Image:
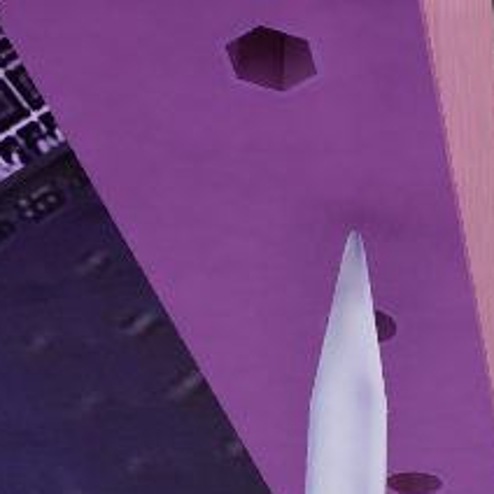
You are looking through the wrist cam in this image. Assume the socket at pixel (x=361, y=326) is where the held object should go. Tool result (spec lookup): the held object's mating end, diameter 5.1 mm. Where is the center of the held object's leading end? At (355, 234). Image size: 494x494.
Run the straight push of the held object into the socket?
No. Tilt the held object's tail end 15° away from the camera, pivoting on its leading end. Shift the held object 1 mm right and 19 mm away from the camera. Then guide it straight in.
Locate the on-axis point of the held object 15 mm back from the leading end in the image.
(350, 373)
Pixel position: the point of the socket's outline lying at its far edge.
(360, 344)
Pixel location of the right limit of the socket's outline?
(397, 329)
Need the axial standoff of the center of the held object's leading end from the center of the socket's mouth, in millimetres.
2 mm
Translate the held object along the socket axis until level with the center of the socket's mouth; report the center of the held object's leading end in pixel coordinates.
(356, 214)
